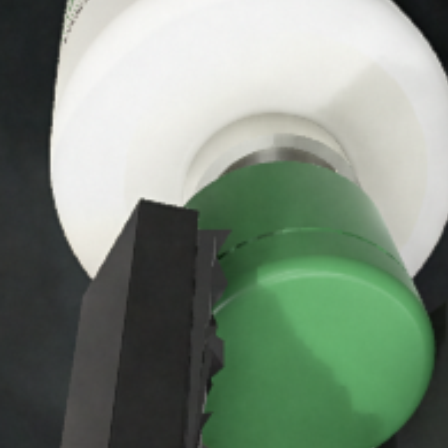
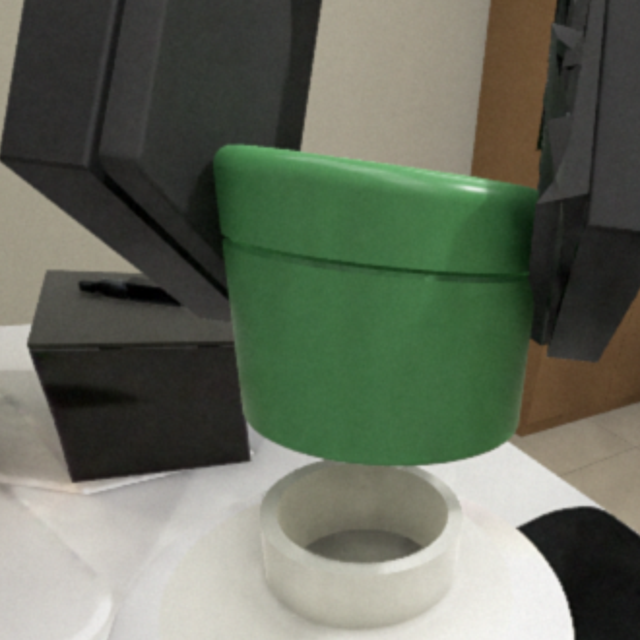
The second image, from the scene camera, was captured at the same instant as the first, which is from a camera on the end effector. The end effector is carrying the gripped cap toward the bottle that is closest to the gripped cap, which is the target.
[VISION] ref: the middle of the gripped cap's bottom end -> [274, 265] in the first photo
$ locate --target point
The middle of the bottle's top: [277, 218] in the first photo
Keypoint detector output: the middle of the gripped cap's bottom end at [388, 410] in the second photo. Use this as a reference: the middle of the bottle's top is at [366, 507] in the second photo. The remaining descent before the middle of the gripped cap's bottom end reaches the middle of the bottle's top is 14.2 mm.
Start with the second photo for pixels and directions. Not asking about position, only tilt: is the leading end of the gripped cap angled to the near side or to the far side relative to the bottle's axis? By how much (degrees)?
near side, 7°

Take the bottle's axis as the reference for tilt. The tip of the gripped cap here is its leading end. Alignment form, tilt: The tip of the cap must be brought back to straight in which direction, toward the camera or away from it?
The tip must be brought back 7° away from the camera.

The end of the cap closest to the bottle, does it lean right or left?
It leans right.

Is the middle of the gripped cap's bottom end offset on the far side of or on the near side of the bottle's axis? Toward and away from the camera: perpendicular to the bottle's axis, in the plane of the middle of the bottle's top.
far side

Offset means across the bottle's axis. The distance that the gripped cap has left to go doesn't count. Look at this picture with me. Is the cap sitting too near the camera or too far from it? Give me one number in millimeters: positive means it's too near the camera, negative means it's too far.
-1 mm

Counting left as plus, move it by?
2 mm

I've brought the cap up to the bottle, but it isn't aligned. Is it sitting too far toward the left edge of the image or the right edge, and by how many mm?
The right edge, 2 mm
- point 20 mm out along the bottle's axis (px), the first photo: [298, 277]
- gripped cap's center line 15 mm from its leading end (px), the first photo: [293, 328]
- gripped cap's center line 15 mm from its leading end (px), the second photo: [390, 280]
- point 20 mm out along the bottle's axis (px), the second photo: [370, 367]
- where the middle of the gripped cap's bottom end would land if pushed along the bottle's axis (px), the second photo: [383, 503]
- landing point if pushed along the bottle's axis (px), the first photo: [261, 224]
